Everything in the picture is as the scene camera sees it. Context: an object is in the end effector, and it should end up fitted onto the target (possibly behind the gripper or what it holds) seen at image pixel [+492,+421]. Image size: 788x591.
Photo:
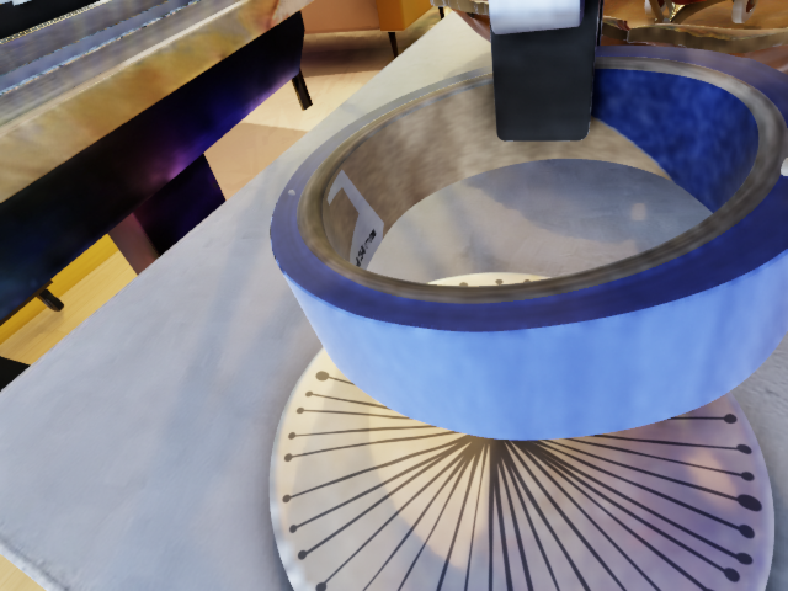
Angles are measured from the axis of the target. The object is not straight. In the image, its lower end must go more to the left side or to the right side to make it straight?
left
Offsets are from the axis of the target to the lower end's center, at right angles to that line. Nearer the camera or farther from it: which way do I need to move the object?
Nearer the camera.
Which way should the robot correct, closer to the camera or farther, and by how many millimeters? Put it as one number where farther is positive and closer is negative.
-25.9 mm
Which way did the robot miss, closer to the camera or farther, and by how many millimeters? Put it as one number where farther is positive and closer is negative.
+25.9 mm
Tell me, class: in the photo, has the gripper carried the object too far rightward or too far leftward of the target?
It has carried it too far rightward.
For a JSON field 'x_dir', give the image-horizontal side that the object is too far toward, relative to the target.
right
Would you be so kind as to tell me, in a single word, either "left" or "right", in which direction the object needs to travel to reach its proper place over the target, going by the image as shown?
left
